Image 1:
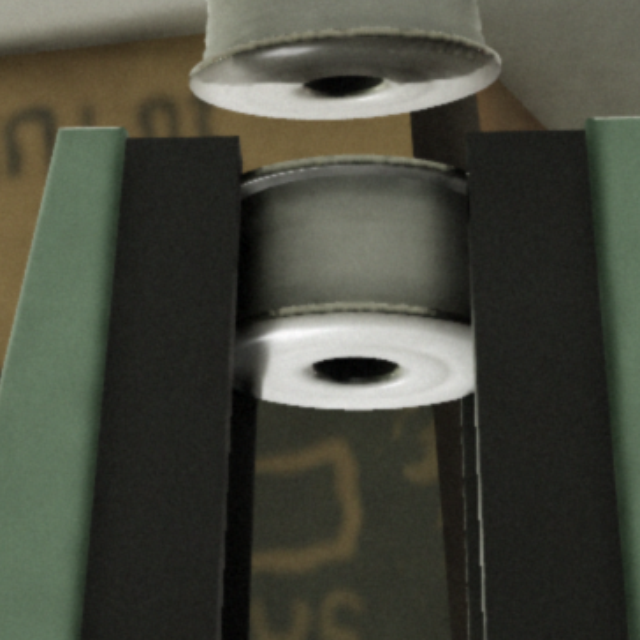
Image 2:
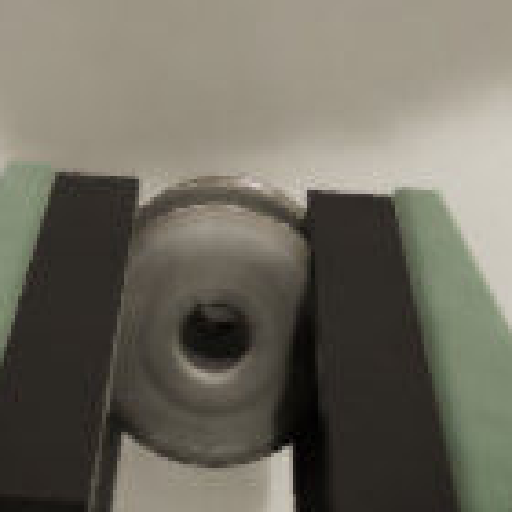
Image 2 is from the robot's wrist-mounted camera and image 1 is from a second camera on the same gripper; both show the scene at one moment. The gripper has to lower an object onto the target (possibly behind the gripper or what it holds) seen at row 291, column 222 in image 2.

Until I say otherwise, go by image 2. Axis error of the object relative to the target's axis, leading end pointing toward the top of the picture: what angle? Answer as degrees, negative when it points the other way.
12
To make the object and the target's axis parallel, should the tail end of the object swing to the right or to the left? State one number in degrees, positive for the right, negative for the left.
-1
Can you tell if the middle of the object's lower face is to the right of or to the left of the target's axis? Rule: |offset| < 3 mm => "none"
none
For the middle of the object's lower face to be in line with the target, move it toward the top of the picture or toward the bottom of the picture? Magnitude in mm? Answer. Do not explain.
up, 0.5 mm
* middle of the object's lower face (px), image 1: x=355, y=210
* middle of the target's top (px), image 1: x=344, y=90
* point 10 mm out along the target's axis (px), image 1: x=350, y=229
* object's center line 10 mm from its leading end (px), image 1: x=355, y=347
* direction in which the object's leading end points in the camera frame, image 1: [0.03, -0.94, 0.34]
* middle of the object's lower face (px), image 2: x=215, y=302
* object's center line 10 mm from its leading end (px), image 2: x=214, y=333
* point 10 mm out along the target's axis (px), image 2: x=220, y=296
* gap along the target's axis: 8.7 mm
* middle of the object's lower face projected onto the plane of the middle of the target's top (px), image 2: x=217, y=297
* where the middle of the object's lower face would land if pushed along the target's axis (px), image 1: x=350, y=87
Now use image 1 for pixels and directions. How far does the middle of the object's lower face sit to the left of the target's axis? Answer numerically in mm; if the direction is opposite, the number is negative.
-0.4
